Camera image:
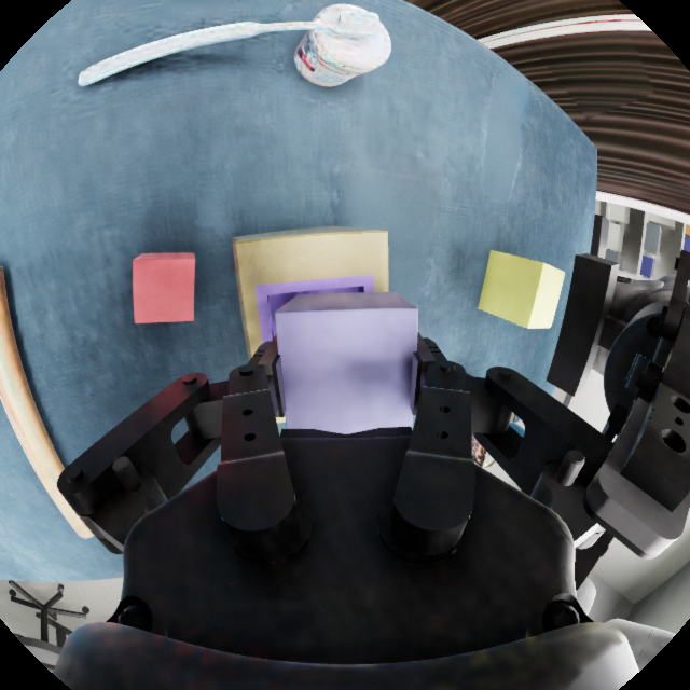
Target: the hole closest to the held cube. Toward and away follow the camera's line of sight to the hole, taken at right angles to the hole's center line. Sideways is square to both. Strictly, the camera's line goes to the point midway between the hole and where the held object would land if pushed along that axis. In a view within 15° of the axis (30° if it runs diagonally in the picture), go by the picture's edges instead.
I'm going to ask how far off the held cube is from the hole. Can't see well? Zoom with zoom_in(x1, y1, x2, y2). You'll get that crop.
zoom_in(220, 200, 490, 470)
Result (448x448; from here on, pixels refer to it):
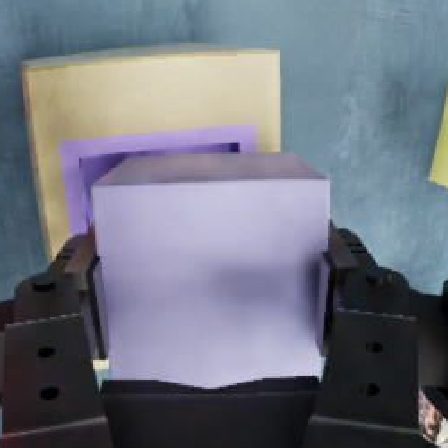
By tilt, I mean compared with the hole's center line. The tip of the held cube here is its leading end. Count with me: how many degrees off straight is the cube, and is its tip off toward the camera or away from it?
10 degrees, away from the camera.
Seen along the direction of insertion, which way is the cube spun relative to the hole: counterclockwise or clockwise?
It's spun clockwise.
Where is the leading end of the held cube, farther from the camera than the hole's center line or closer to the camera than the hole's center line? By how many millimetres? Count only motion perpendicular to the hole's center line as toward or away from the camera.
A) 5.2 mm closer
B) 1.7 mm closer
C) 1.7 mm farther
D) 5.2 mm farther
D
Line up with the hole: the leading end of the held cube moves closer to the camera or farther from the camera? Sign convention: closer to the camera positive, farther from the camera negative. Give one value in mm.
5.2
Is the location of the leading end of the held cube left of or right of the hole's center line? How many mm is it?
12.5 mm right
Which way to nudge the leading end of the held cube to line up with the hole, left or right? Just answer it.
left
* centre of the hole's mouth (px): (165, 224)
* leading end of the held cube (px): (212, 233)
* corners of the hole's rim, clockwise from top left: (78, 157), (239, 141), (242, 283), (98, 302)
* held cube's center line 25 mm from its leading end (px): (212, 258)
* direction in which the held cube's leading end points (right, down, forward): [0.01, -0.28, 0.96]
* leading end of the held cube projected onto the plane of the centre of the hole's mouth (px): (206, 222)
